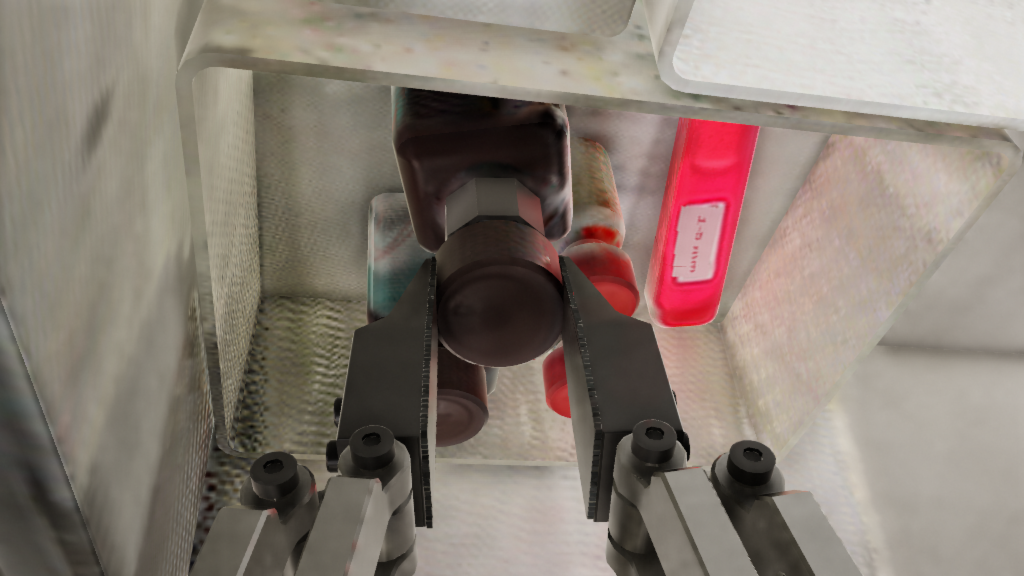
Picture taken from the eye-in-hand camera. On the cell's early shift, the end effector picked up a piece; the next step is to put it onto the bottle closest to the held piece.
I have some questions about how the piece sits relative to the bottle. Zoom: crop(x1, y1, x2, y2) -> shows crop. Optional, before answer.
crop(350, 140, 610, 400)
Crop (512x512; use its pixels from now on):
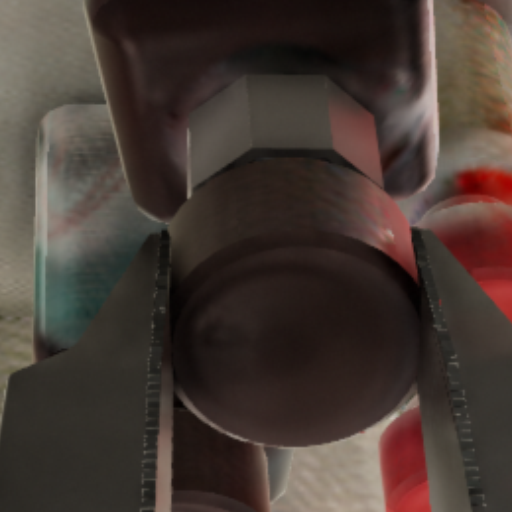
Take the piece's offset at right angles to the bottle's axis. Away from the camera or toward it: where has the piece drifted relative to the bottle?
Toward it
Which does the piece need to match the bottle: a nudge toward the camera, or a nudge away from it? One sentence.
It needs a nudge away from the camera.
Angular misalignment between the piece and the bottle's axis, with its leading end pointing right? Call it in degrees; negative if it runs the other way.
0
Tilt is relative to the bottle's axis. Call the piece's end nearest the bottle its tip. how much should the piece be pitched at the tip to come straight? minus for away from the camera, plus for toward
+14°
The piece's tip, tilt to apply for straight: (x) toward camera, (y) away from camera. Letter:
x
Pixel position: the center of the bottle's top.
(286, 217)
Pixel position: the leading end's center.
(288, 265)
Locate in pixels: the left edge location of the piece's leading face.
(159, 275)
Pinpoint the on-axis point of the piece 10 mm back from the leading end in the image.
(292, 321)
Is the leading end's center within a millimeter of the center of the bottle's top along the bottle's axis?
No
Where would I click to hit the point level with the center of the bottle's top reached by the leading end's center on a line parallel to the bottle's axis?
(283, 203)
